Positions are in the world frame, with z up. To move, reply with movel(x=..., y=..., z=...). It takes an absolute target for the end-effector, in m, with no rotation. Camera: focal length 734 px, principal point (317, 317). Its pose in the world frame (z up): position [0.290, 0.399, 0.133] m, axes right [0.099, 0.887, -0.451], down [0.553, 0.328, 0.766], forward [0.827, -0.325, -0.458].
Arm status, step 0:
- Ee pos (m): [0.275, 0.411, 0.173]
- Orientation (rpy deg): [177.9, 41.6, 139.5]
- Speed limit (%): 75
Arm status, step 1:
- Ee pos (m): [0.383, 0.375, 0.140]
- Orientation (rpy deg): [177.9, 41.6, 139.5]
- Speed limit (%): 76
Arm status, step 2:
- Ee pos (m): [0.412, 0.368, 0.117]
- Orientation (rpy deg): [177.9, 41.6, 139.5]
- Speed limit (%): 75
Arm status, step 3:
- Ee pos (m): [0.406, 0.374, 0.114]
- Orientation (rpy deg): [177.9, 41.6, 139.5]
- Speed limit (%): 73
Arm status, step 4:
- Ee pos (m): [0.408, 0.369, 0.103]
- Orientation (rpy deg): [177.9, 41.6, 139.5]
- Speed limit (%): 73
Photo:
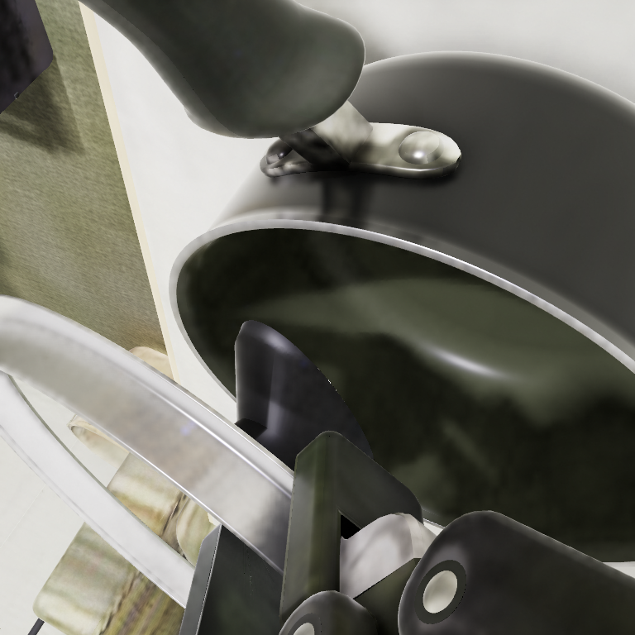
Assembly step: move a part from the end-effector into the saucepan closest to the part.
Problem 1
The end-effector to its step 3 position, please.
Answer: movel(x=0.406, y=0.374, z=0.114)

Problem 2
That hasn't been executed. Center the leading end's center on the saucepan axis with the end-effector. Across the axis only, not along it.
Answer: movel(x=0.409, y=0.395, z=0.103)

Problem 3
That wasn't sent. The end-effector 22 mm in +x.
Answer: movel(x=0.430, y=0.369, z=0.103)
